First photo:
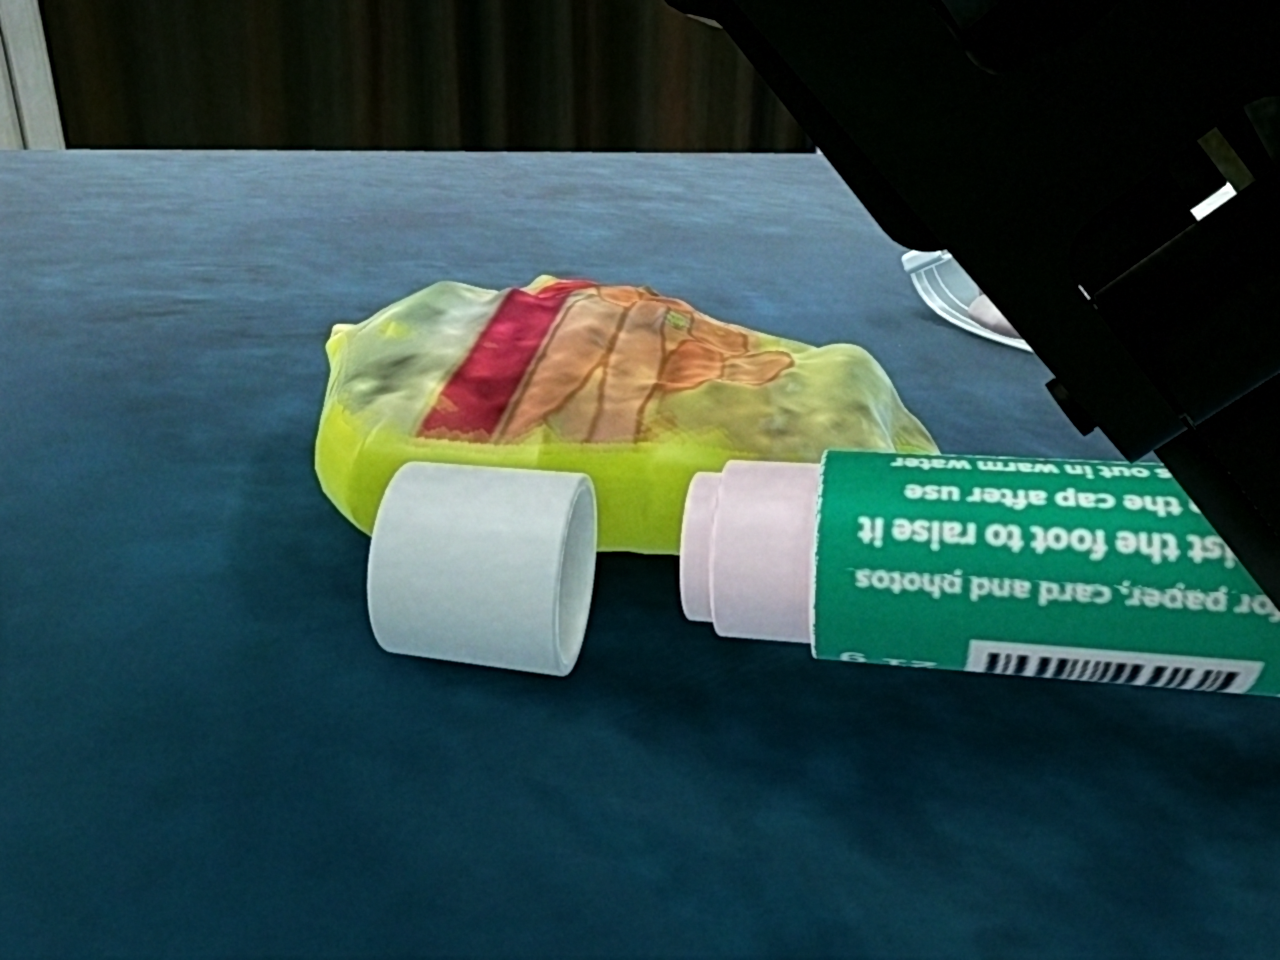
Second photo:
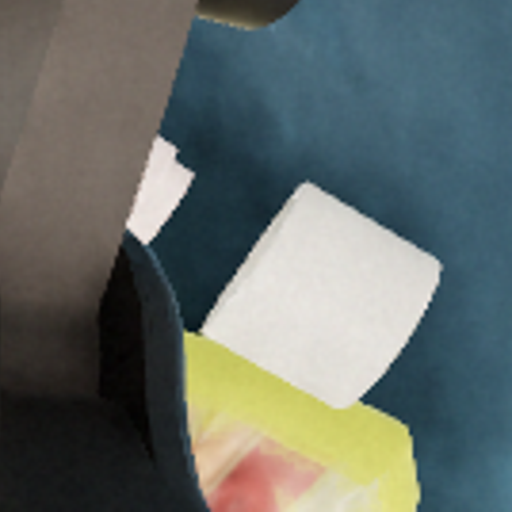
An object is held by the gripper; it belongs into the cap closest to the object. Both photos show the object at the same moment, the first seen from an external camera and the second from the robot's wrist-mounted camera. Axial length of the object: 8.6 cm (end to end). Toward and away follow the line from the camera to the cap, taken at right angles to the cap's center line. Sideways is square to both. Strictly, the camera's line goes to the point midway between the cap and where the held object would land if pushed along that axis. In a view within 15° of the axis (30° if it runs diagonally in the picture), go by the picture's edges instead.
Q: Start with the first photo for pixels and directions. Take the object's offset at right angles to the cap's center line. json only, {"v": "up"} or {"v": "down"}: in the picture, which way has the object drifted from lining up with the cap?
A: {"v": "up"}
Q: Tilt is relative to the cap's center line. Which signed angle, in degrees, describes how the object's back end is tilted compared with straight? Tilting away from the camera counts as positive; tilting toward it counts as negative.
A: -5°
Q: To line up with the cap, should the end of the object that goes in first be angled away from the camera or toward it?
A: toward
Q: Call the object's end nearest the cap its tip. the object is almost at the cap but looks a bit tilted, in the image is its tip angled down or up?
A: its tip is angled down.
